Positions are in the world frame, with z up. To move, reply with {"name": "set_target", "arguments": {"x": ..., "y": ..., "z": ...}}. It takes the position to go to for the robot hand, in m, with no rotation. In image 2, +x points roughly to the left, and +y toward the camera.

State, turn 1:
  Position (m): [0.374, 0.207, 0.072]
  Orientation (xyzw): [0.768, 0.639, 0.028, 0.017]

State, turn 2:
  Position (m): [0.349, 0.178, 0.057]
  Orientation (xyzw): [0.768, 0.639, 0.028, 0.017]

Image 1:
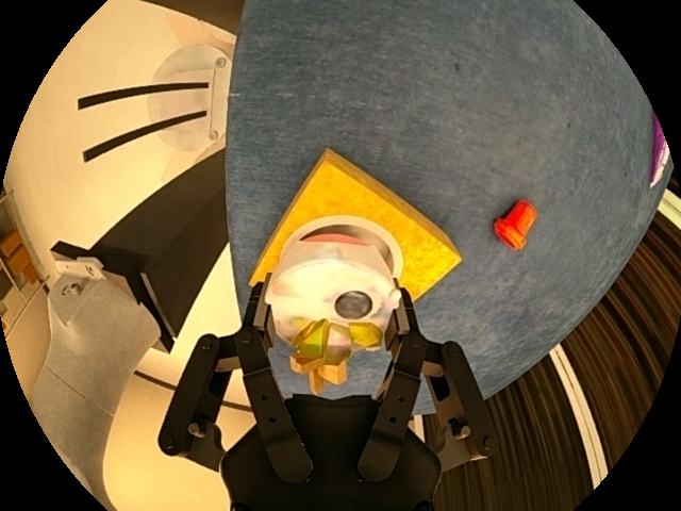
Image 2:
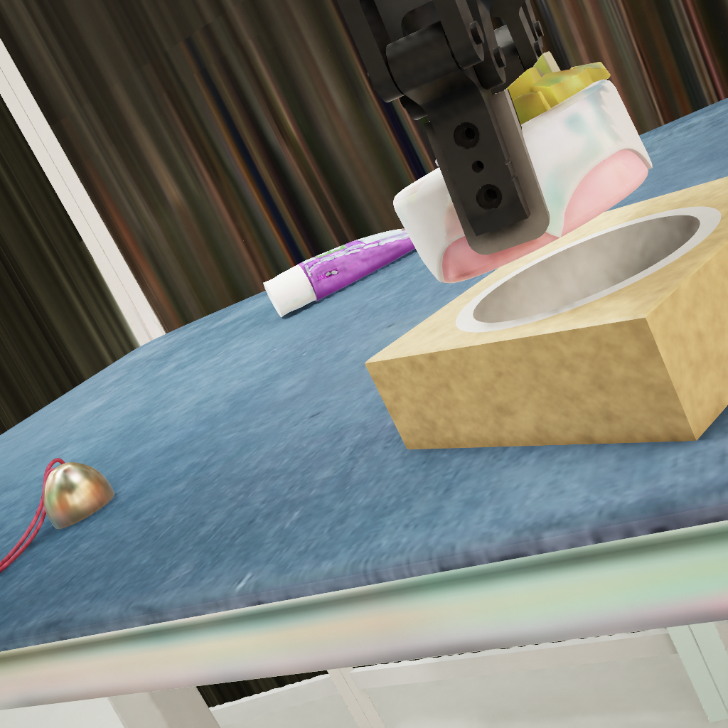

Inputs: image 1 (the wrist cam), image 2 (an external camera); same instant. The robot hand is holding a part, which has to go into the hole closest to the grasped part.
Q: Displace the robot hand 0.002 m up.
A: {"name": "set_target", "arguments": {"x": 0.349, "y": 0.178, "z": 0.059}}
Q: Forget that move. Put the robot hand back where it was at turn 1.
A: {"name": "set_target", "arguments": {"x": 0.374, "y": 0.207, "z": 0.072}}
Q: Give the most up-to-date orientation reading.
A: [0.768, 0.639, 0.028, 0.017]
